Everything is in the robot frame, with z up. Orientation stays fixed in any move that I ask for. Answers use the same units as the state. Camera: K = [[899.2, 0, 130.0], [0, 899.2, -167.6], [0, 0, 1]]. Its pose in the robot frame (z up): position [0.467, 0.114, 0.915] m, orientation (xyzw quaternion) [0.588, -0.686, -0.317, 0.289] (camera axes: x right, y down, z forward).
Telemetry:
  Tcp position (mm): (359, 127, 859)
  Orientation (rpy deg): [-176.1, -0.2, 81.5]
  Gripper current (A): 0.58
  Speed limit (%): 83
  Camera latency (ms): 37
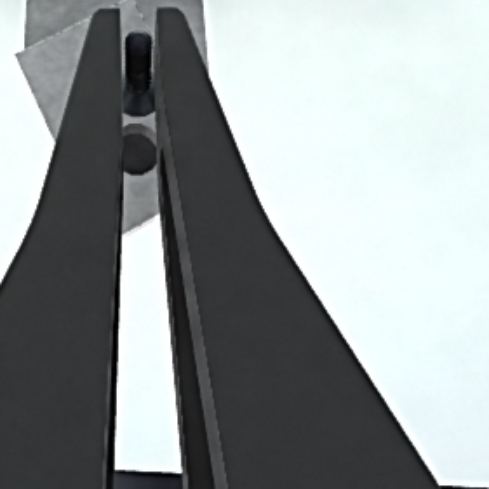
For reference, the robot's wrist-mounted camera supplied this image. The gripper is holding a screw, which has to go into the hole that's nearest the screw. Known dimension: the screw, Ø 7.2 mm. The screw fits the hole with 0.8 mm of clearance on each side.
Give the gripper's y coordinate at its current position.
127 mm
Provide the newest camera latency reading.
37 ms
